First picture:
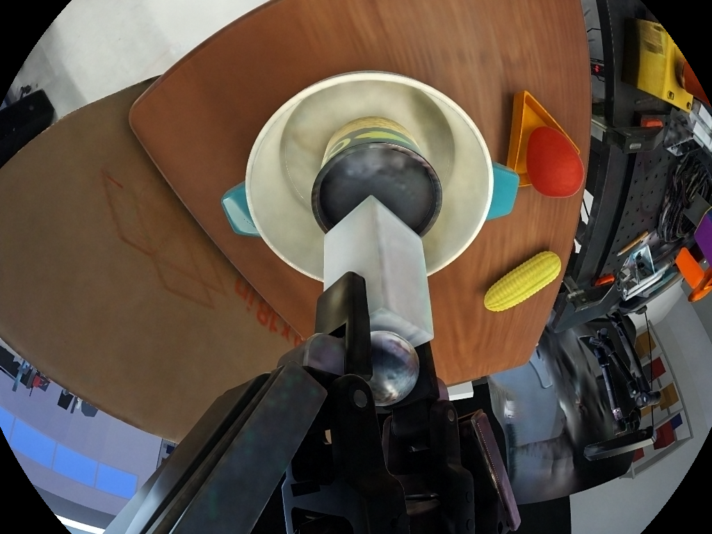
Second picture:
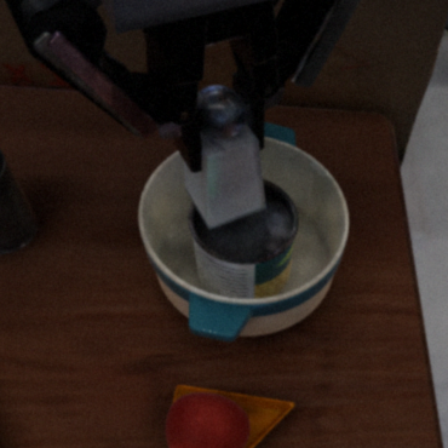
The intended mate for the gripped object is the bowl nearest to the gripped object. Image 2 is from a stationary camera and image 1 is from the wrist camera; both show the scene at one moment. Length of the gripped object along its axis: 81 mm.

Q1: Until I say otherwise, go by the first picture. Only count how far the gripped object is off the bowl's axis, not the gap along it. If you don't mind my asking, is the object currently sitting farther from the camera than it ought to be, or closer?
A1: farther
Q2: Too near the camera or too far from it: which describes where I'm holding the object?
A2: Too far from it.
